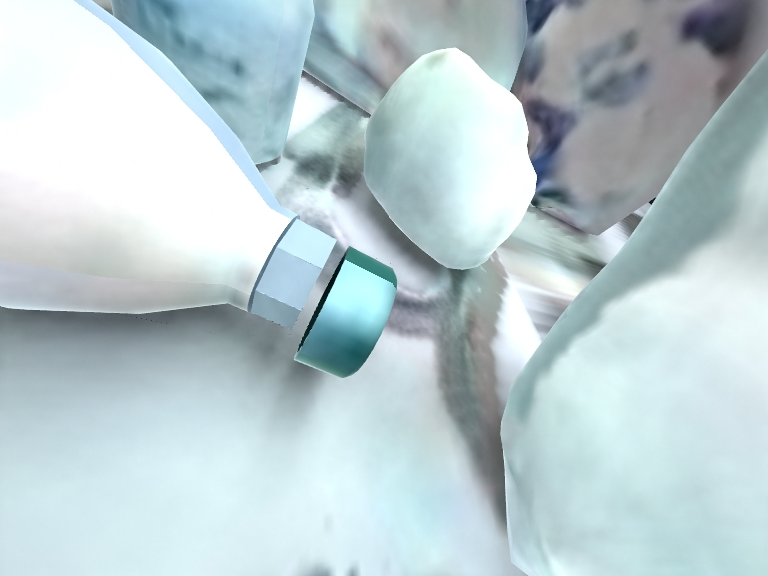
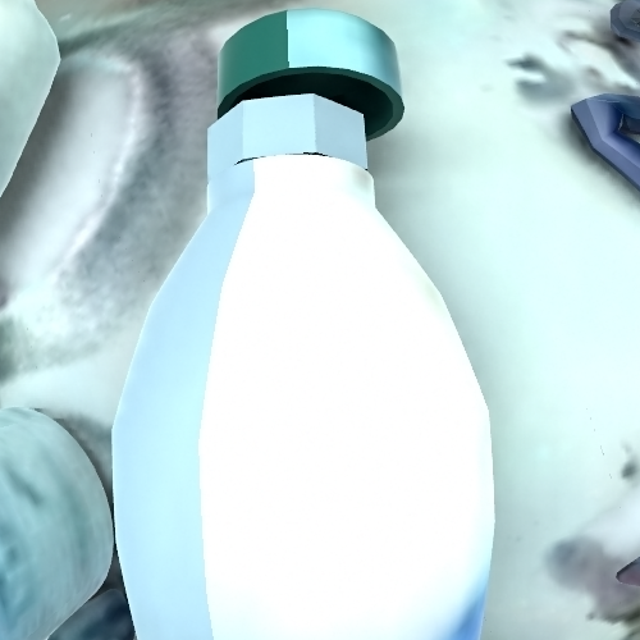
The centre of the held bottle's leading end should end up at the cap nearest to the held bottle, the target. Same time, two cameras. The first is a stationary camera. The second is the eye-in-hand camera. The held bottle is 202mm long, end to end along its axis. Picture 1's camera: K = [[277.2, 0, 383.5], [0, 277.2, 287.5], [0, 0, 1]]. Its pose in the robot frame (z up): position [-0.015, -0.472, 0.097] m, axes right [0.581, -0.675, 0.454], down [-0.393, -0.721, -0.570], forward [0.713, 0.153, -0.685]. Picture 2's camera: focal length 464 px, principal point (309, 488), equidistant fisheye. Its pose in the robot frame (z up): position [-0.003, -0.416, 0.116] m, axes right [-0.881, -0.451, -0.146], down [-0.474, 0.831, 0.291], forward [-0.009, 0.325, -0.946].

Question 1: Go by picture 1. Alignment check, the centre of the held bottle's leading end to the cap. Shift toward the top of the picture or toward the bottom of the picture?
down

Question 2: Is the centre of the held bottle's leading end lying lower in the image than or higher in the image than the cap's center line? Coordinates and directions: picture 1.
higher

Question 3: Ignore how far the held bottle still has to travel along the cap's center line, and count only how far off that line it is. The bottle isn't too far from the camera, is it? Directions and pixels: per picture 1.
Yes, it is.

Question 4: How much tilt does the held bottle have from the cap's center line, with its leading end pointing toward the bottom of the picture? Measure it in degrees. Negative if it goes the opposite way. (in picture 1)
0.2
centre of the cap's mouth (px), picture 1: (322, 300)
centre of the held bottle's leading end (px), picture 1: (315, 282)
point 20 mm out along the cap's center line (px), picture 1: (251, 268)
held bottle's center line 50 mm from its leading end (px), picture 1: (124, 191)
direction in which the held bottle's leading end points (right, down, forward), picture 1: [0.87, 0.44, 0.22]
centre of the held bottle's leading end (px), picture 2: (288, 131)
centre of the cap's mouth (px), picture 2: (311, 115)
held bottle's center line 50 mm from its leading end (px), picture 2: (299, 396)
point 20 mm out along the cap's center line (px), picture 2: (315, 209)
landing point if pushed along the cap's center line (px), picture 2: (287, 115)
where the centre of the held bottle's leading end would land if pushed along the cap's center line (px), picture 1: (327, 288)
